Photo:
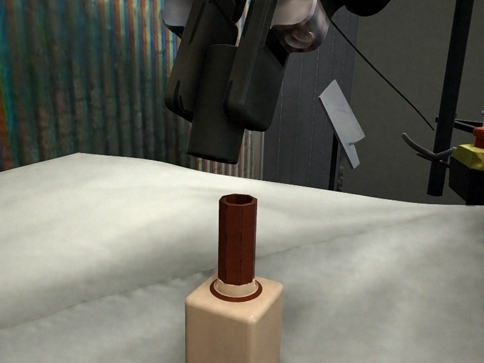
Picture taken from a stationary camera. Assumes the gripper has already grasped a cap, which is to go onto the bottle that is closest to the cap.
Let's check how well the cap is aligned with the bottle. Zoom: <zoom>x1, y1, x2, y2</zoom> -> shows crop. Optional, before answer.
<zoom>80, 20, 320, 260</zoom>
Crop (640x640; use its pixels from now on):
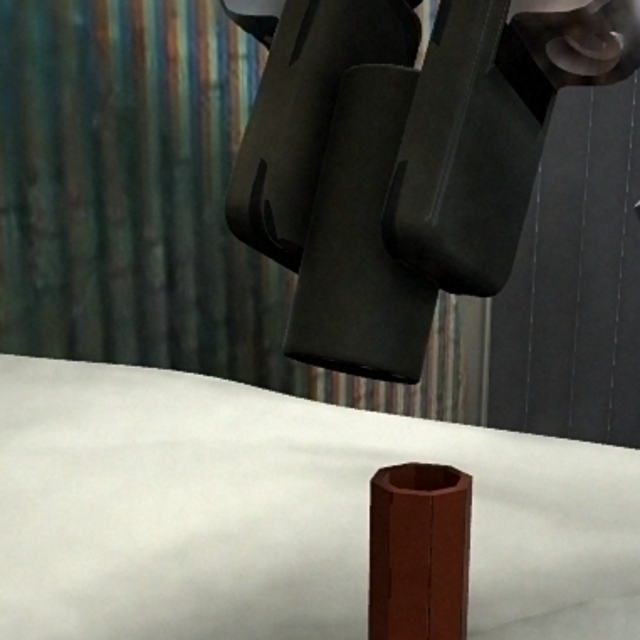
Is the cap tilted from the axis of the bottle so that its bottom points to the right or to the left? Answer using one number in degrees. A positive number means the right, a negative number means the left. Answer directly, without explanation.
-11
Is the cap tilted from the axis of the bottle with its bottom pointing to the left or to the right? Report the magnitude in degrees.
11 degrees left
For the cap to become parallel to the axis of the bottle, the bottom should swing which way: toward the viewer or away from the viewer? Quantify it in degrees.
19 degrees away
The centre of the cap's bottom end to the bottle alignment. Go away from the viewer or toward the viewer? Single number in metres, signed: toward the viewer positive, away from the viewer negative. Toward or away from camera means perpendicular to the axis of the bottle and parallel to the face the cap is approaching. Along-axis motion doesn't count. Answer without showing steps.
+0.001
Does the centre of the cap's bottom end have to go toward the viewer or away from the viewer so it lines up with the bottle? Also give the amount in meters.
0.001 m toward
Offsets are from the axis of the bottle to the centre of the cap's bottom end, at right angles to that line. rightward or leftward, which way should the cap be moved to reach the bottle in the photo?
rightward
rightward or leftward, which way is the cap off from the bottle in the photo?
leftward
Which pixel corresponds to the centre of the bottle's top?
(422,478)
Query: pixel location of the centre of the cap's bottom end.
(350,369)
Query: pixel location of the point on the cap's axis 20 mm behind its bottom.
(385,207)
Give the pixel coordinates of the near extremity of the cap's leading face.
(352,363)
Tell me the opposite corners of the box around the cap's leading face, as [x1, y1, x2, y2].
[281, 353, 419, 385]
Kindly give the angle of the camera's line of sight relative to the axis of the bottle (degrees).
71
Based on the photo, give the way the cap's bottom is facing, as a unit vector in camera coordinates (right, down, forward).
[-0.21, 0.98, -0.04]
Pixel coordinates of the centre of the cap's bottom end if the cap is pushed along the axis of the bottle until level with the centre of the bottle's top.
(349,475)
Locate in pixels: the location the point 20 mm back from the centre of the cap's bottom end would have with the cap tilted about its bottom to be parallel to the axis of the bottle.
(351,200)
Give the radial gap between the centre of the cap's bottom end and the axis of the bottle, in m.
0.009
